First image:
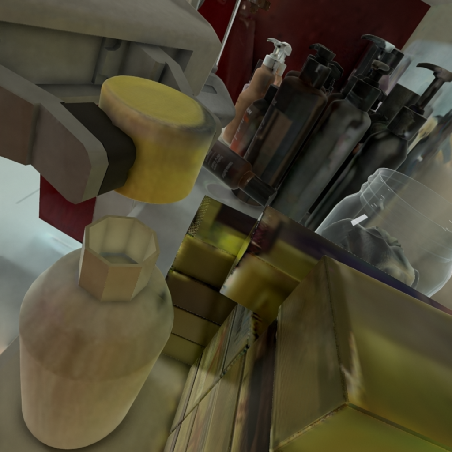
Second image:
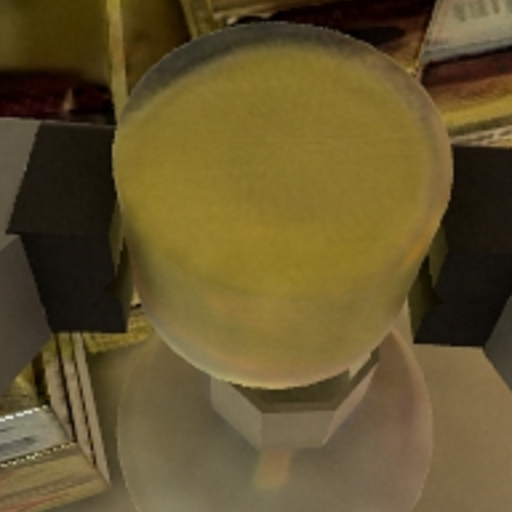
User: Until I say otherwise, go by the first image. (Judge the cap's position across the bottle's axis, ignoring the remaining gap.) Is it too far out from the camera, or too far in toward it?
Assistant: Too far out from the camera, 5.2 mm.
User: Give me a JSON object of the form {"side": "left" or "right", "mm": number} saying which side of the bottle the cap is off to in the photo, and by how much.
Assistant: {"side": "right", "mm": 0.6}
